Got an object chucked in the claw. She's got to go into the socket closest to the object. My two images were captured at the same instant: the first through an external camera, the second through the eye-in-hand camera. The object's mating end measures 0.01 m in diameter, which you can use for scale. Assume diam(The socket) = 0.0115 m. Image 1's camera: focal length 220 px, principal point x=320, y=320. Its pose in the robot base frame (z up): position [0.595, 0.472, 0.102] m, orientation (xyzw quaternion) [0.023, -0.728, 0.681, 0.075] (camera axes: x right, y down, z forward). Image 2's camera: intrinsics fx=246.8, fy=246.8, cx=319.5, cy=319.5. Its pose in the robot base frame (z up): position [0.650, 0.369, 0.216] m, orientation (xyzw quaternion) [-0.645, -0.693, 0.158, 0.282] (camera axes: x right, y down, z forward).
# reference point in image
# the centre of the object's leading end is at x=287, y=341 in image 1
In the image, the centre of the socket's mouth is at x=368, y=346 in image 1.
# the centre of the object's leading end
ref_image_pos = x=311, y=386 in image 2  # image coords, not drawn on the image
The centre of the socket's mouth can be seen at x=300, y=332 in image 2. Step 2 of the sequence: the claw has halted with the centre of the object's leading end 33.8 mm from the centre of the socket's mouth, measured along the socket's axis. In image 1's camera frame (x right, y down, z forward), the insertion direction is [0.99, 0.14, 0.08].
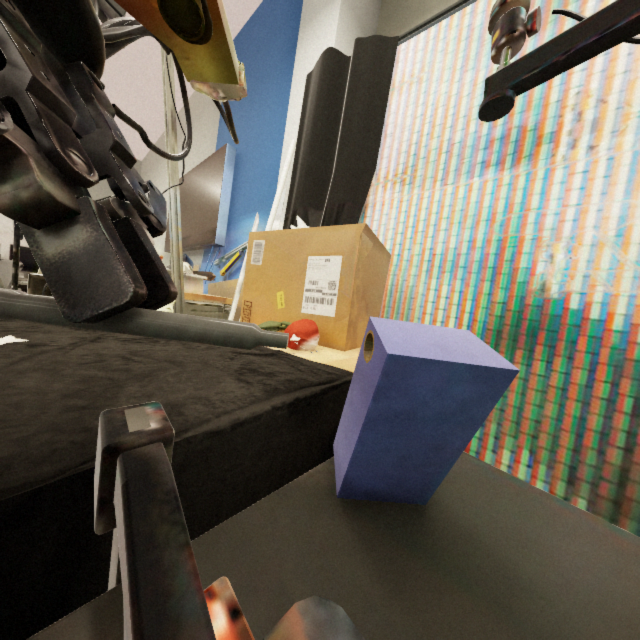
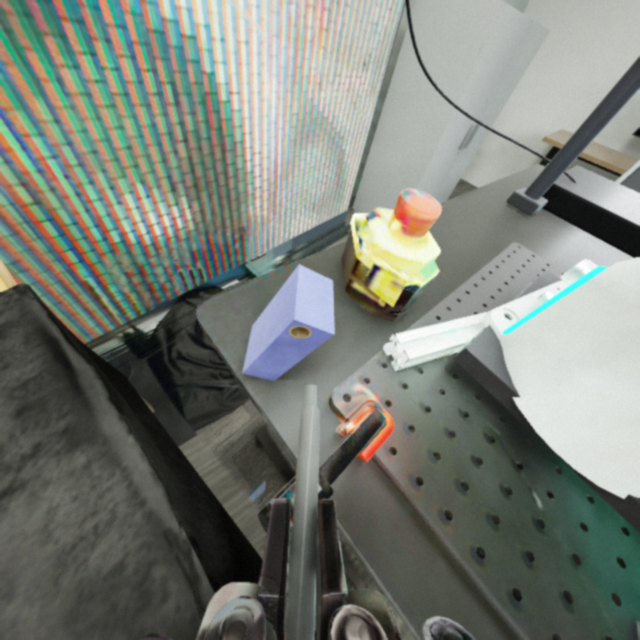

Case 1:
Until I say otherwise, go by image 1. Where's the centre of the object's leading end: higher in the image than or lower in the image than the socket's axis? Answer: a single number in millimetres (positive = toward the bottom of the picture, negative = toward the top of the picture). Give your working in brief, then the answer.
Leading end at x=287, y=341, socket at x=368, y=346
Gap along the axis ≈ 33.8 mm
Pushed straight in, it lands at x=374, y=352
Its miss has a component of 5.2 px toward the bottom of the picture
Scale that way ≈ 2.46 px/mm
Offset = 5.2 / 2.46 = 2.1 mm
Final answer: +2.1
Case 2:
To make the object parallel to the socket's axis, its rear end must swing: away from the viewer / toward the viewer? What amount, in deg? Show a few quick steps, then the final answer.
Leading end at x=287, y=341
50 mm back along its center line: x=150, y=323
If it were straight, that would be at x=149, y=323
The difference has a component of 1.5 px away from the viewer
At about 1.87 px/mm, that's 1.5 / 1.87 = 0.8 mm
Its rear end leans asin(0.8 / 50) = 1° that way, so its leading end points toward the viewer
Final answer: toward, 1°
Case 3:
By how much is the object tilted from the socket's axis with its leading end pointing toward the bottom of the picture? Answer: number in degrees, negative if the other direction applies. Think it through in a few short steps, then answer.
Leading end at x=287, y=341
50 mm back along its center line: x=150, y=323
If it were straight, that would be at x=149, y=323
The difference has a component of 0.4 px toward the top of the picture
At about 2.78 px/mm, that's 0.4 / 2.78 = 0.1 mm
Its rear end leans asin(0.1 / 50) = 0° that way
Final answer: 0
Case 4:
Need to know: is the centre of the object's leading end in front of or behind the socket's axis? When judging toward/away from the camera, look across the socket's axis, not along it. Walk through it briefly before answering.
Image 1: leading end at x=287, y=341, socket at x=368, y=346
Image 2: leading end at x=311, y=386, socket at x=300, y=332
Let g be the gap along the axis, d the offset away from image 1's camera, and s the offset downward in image 1
s ≈ 2.1 mm
In image 1 it looks 29.8 mm out along the axis: 0.95 g + 0.3 d = 29.8
In image 2 it looks 8.1 mm across the axis (right is positive): -1.0 d + 0.07 s = 8.1
Solving: g = 33.9 mm, d = -8.0 mm
Final answer: in front
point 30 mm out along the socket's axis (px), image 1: x=298, y=337
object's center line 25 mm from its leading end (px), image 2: x=309, y=436
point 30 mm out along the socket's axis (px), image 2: x=297, y=378
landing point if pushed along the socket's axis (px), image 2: x=313, y=334
